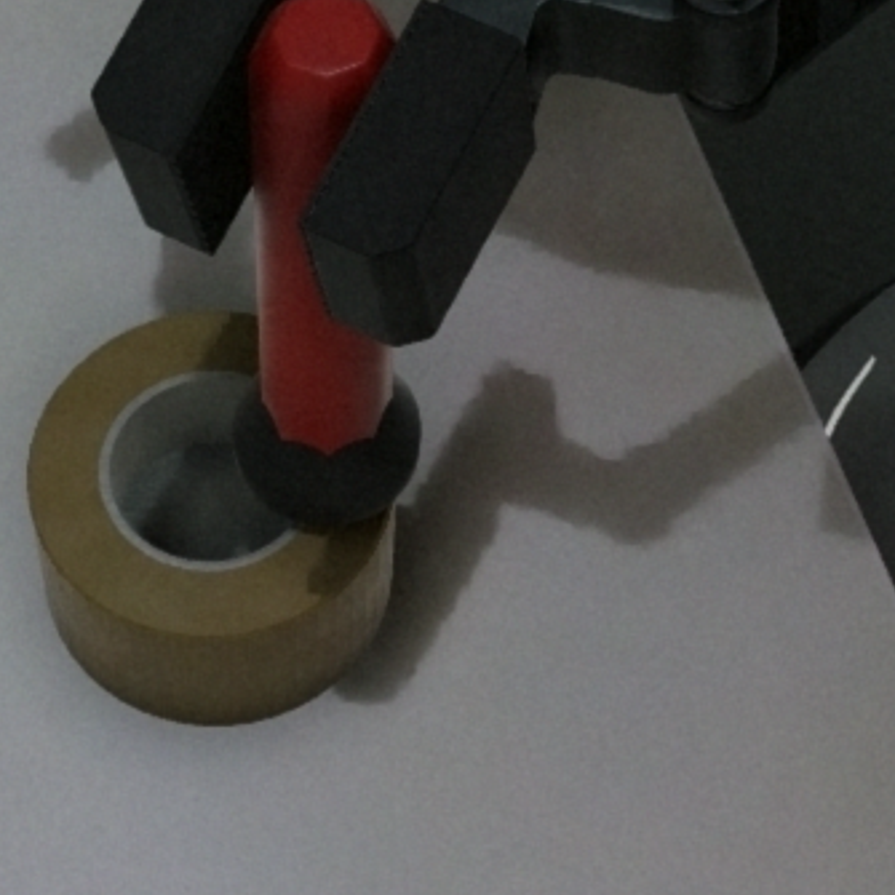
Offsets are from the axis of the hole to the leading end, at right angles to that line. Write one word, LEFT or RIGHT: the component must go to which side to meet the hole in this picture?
LEFT
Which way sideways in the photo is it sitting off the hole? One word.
right
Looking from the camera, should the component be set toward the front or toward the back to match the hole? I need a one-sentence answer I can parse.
It should be set toward the front.
